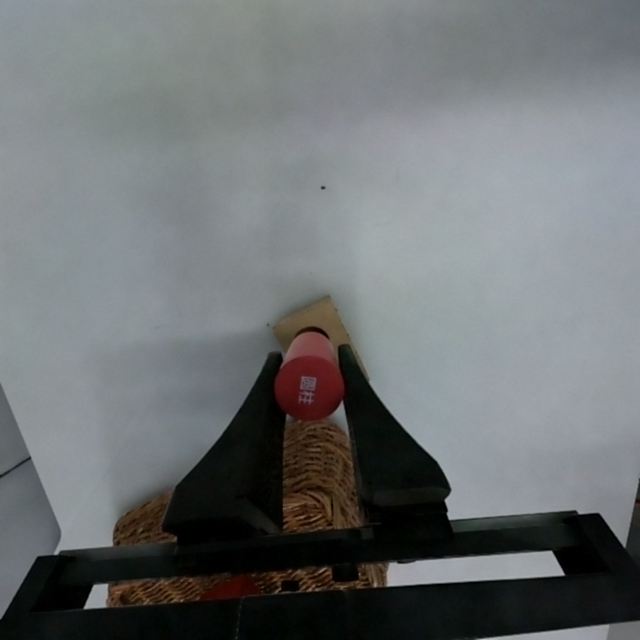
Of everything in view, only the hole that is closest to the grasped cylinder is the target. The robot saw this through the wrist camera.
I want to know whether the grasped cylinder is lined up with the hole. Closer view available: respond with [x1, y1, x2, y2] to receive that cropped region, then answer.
[220, 300, 380, 460]
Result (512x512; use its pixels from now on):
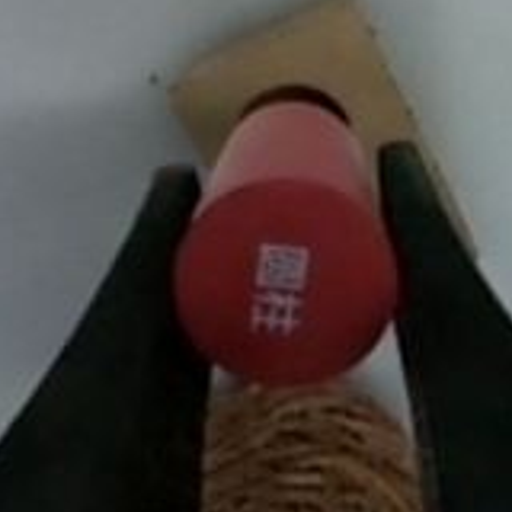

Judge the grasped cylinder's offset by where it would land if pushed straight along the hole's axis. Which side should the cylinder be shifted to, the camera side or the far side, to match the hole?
The far side, 5.6 mm.

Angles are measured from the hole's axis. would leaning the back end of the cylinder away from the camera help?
yes

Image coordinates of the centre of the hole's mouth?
(292, 141)

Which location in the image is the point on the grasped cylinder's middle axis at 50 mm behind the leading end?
(278, 262)

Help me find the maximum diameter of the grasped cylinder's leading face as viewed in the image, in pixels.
142 px

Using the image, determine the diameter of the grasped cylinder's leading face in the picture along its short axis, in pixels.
135 px

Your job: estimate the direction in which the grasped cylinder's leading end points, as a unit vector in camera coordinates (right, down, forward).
[0.00, -0.12, 0.99]

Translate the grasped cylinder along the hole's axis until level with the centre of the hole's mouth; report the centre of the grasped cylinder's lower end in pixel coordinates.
(298, 120)
